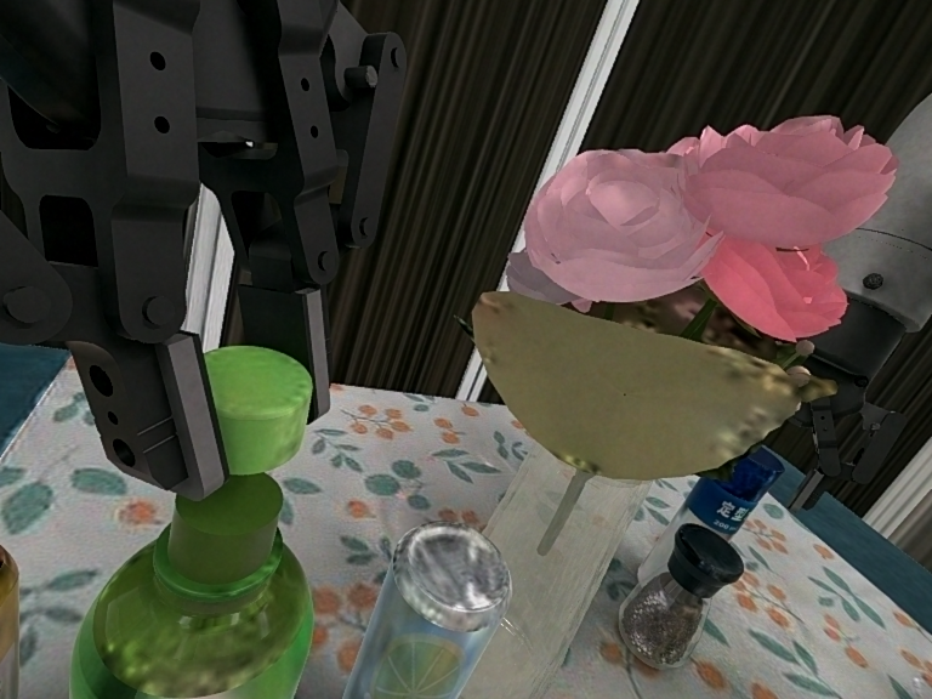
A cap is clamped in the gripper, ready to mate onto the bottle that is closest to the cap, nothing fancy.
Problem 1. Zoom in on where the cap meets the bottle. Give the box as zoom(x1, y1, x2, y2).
zoom(130, 300, 440, 610)
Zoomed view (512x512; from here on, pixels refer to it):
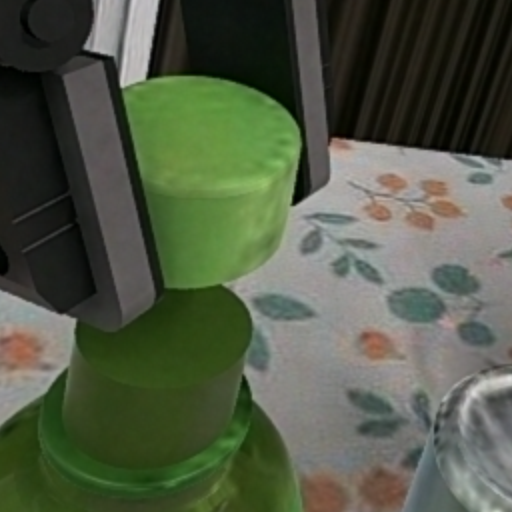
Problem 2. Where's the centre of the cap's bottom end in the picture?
(187, 219)
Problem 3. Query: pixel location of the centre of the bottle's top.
(168, 325)
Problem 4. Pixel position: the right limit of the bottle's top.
(253, 330)
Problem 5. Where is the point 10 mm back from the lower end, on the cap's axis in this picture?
(194, 169)
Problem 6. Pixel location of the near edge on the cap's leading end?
(174, 289)
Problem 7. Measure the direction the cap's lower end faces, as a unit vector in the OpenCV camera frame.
[-0.31, 0.84, 0.46]
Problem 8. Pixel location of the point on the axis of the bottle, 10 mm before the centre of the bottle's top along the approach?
(178, 277)
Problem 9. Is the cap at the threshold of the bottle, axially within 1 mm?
no
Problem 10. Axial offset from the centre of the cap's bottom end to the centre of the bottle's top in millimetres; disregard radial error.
19 mm
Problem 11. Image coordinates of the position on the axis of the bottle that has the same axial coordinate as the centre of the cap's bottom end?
(187, 230)
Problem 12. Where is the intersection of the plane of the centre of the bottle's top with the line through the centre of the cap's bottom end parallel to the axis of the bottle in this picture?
(168, 314)
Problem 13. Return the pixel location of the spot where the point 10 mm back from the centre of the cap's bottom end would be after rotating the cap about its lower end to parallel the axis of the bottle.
(198, 166)
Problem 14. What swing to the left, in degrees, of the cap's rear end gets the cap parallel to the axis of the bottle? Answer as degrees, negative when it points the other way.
-3
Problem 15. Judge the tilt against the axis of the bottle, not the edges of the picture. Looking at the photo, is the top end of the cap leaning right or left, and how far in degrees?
Left, 3°
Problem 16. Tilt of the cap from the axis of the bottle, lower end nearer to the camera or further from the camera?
further
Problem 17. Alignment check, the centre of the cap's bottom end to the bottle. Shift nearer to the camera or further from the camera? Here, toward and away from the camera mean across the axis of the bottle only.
nearer
